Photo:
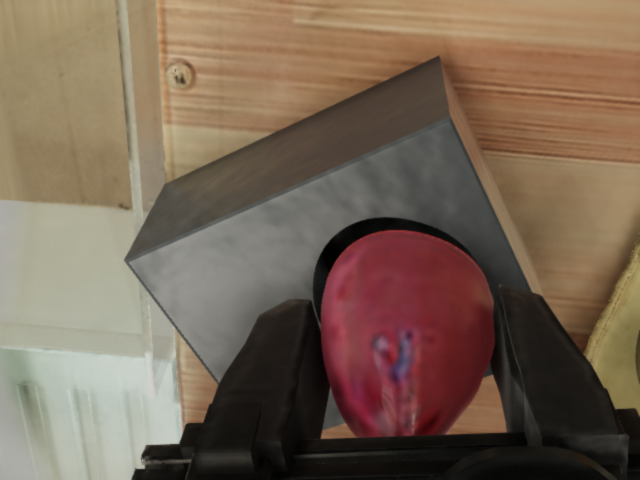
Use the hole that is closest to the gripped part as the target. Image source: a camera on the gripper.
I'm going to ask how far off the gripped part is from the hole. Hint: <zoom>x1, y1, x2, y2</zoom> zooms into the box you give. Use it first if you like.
<zoom>220, 130, 570, 480</zoom>
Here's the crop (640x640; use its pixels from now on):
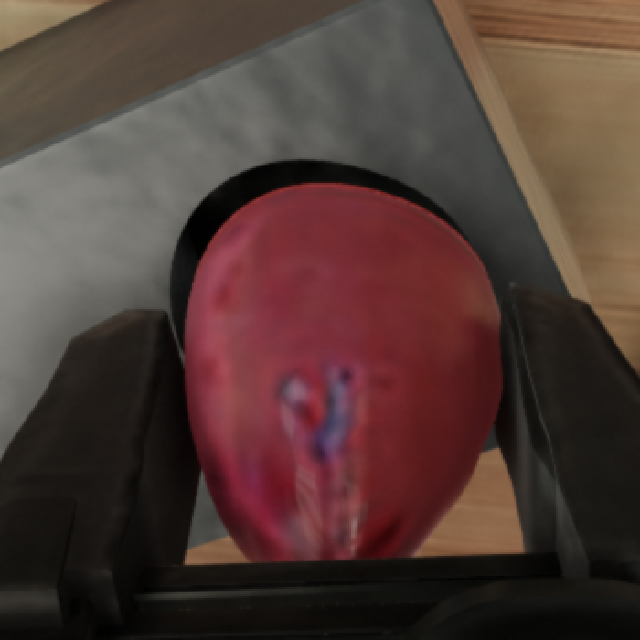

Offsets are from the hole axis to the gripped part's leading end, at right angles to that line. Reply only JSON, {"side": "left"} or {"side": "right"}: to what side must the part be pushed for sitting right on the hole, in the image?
{"side": "left"}

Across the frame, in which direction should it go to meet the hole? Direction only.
left

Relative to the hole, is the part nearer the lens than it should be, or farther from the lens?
Farther

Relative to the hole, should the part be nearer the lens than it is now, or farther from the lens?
Nearer

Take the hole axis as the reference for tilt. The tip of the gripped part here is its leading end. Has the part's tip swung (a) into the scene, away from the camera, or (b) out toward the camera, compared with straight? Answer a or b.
a

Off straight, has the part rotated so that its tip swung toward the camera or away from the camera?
Away from the camera

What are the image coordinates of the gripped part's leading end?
[332, 325]

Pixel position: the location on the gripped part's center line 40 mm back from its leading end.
[335, 520]

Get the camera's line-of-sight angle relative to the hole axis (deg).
35.4°

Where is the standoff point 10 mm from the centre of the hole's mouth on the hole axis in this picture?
[317, 344]

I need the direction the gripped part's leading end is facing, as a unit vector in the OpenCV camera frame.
[0.09, -0.46, 0.89]

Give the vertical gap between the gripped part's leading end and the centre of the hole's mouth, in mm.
3 mm

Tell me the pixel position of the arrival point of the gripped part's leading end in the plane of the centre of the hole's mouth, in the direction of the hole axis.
[332, 313]

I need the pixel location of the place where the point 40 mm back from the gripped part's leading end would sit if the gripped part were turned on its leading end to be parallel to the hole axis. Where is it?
[338, 541]

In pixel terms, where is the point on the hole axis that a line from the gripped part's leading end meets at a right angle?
[316, 311]
